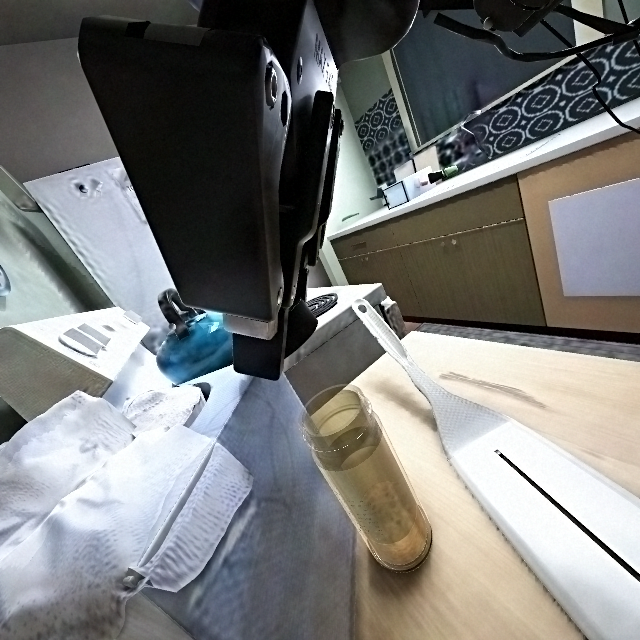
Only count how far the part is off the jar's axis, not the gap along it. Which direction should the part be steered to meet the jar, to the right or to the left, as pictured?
It should be steered to the right.
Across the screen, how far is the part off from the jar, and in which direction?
4 mm to the left
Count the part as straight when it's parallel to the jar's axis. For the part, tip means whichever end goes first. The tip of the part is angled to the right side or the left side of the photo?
It is angled to the right side.
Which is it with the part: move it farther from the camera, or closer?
Move it closer to the camera, 18 mm.
